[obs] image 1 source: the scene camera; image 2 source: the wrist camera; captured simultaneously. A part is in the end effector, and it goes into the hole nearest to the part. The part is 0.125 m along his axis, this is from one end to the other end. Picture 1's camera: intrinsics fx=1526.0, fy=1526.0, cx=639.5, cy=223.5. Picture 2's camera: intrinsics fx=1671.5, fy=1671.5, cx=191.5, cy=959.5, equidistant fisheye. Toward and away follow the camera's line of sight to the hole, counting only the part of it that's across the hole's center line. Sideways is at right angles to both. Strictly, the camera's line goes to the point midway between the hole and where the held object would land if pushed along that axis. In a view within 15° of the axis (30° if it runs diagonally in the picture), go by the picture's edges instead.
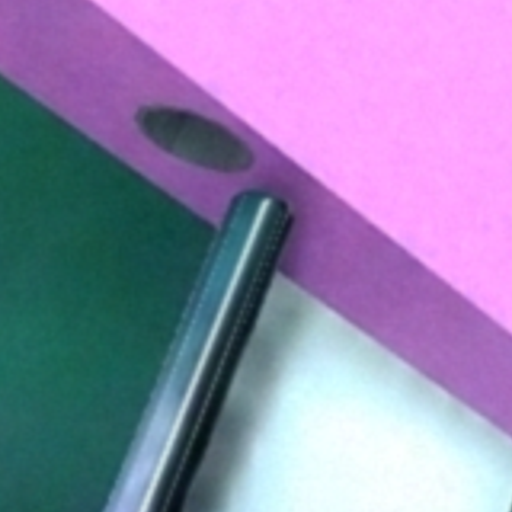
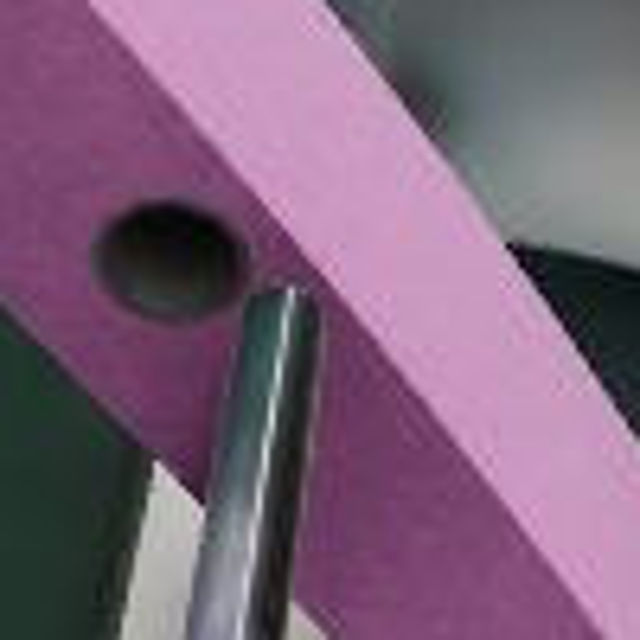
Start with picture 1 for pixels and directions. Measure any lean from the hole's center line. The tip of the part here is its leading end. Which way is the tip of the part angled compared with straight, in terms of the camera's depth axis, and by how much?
Toward the camera, 9°
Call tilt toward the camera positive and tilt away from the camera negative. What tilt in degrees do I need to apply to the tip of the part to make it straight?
-9°
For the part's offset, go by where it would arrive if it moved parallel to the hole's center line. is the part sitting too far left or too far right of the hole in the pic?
too far right
